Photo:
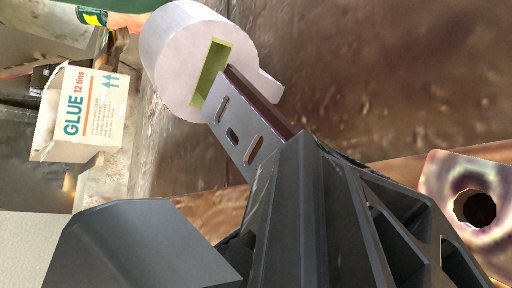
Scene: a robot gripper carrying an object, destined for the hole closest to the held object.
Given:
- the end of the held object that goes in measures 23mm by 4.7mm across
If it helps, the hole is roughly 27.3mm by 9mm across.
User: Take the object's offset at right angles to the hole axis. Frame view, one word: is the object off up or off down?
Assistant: down
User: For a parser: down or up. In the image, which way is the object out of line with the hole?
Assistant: down
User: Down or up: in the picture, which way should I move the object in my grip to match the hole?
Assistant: up
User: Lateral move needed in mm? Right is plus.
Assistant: 1.5 mm
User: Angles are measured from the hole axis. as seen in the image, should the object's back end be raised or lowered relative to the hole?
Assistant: it should be raised.
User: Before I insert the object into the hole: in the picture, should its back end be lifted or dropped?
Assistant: Lifted
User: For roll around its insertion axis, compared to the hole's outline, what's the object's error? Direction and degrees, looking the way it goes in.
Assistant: Clockwise 2.4°
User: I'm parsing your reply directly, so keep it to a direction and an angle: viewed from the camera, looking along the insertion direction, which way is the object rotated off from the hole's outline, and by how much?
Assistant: clockwise 2.4°
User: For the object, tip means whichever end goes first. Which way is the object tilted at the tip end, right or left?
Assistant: Left
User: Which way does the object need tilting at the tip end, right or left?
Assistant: Right
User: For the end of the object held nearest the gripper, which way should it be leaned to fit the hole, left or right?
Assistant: left
